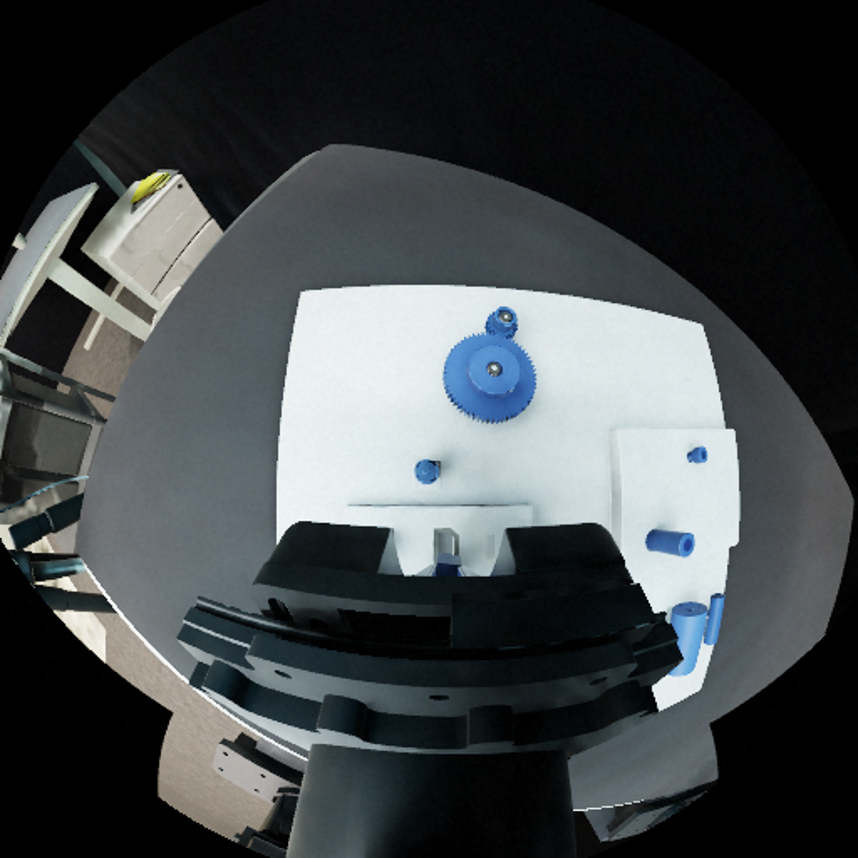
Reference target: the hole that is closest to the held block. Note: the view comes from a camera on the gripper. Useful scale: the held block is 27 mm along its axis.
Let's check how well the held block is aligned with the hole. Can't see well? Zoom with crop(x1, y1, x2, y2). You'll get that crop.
crop(360, 460, 530, 630)
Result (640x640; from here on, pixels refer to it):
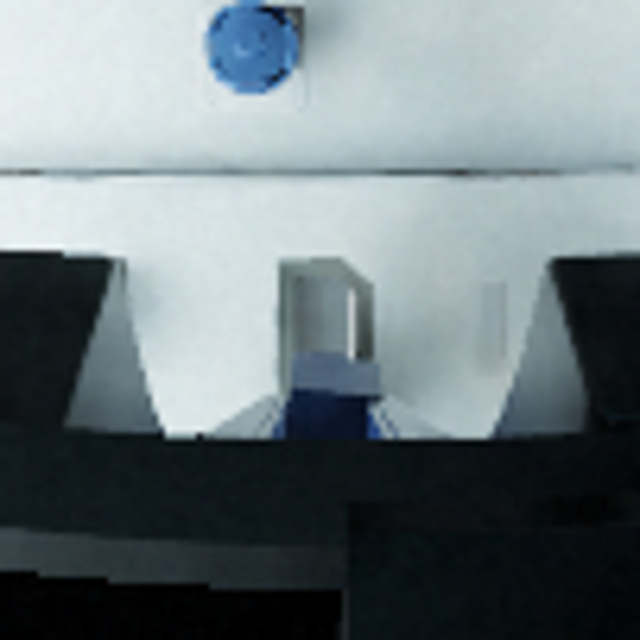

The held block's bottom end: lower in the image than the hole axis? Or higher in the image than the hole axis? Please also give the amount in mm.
Lower, 9.5 mm

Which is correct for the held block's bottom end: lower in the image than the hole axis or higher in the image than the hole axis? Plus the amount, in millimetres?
Lower, 9.5 mm

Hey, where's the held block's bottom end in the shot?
(327, 404)

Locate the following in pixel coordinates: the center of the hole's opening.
(324, 330)

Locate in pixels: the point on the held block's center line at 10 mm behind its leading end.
(327, 425)

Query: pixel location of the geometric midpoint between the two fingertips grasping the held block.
(321, 418)

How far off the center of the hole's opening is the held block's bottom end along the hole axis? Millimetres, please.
Hard to tell from nearly end-on: roughly 1 to 21 mm. A side view would settle it.

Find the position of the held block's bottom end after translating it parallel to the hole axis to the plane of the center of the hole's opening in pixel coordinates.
(322, 386)
